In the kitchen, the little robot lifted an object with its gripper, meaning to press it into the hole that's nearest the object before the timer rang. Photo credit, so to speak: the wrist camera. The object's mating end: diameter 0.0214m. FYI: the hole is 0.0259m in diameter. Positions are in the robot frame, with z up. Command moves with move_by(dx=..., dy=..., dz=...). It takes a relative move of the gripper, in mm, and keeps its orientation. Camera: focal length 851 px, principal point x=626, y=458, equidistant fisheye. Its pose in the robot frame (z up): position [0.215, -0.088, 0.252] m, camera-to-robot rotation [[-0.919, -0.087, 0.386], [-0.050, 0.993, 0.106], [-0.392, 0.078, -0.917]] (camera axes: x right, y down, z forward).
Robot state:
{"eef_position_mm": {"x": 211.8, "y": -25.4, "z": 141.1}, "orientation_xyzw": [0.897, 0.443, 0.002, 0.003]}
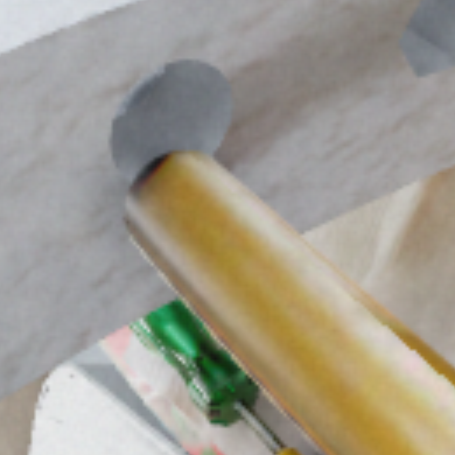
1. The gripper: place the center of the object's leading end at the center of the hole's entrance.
move_by(dx=-0.4, dy=-12.7, dz=0.7)
